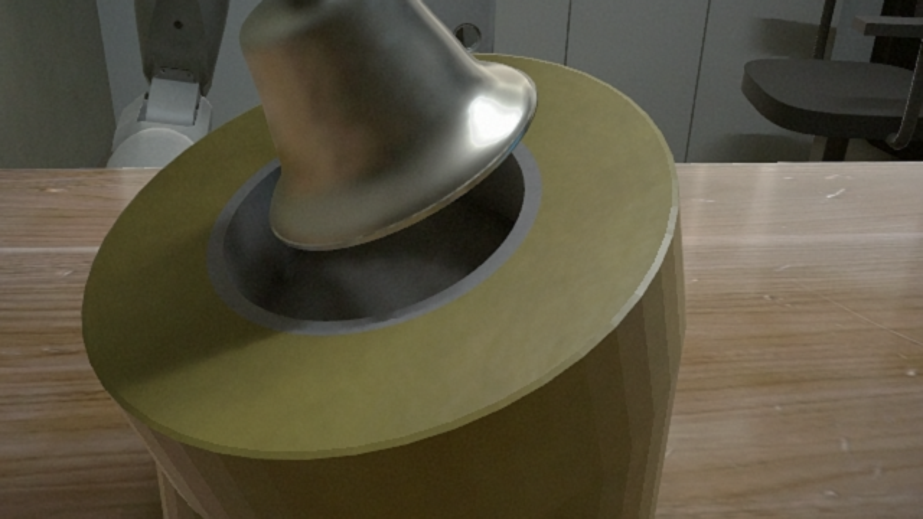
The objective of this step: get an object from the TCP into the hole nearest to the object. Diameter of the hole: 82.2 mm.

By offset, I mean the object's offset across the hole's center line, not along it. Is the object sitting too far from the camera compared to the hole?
Yes
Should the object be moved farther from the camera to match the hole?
No
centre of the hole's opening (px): [371, 208]
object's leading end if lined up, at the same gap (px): [361, 178]
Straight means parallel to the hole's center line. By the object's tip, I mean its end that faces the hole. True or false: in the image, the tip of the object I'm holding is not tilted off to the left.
True
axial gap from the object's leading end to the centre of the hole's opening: 10.2 mm
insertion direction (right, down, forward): [0.20, 0.73, 0.65]
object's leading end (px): [402, 155]
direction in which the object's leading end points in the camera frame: [0.42, 0.75, 0.51]
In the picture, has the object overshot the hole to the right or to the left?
It has overshot to the right.
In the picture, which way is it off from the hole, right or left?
right
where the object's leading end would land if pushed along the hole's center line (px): [411, 185]
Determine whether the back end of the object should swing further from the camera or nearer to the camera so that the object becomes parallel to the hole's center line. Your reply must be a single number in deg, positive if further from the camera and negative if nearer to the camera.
-10
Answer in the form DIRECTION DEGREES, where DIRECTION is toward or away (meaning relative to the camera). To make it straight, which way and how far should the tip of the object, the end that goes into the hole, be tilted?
away 10
